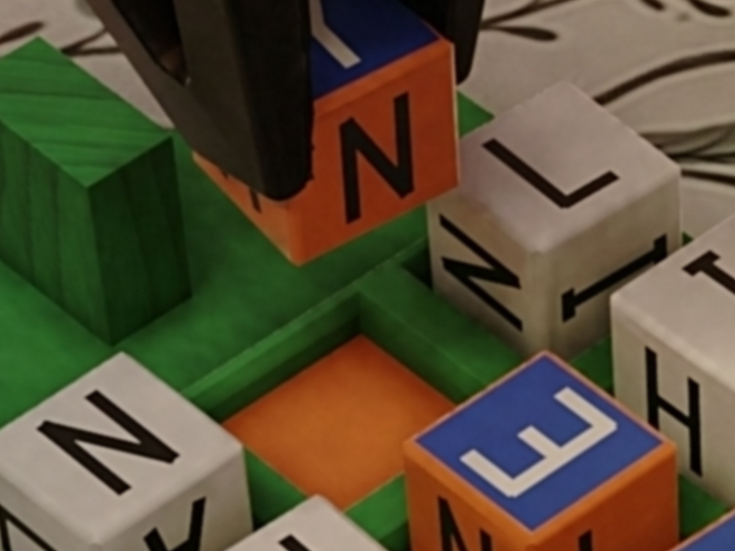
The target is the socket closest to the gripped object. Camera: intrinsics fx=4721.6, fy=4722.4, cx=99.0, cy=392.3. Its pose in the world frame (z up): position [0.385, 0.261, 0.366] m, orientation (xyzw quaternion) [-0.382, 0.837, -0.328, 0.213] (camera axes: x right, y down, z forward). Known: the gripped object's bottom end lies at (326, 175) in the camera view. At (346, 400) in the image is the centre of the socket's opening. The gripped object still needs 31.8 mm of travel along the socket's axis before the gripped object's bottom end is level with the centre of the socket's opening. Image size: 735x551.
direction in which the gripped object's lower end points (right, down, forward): [0.09, 0.69, 0.72]
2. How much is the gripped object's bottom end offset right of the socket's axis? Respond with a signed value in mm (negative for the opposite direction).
0
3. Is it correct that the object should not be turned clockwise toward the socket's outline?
Yes
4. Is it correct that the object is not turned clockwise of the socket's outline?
No
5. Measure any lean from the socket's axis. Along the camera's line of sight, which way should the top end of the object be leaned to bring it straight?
Away from the camera
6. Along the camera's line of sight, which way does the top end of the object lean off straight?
Toward the camera
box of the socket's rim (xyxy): [190, 291, 505, 514]
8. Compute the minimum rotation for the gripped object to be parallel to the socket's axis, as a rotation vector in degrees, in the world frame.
[0, 2, 0]
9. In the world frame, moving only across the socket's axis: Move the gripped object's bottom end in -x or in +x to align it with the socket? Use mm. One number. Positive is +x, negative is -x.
0
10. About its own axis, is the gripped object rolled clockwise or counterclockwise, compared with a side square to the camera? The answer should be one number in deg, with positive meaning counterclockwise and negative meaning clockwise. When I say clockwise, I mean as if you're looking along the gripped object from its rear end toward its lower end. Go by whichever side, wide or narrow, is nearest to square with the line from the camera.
+30
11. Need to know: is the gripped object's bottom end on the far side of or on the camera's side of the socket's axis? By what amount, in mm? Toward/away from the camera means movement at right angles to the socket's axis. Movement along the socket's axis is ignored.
0 mm
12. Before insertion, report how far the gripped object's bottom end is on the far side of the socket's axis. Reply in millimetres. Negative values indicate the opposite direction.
0
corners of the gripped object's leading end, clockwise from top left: (189, 160), (355, 80), (465, 189), (296, 274)
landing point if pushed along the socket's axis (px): (348, 401)
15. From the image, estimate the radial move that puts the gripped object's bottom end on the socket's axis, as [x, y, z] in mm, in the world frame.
[0.2, 0.1, 0.0]
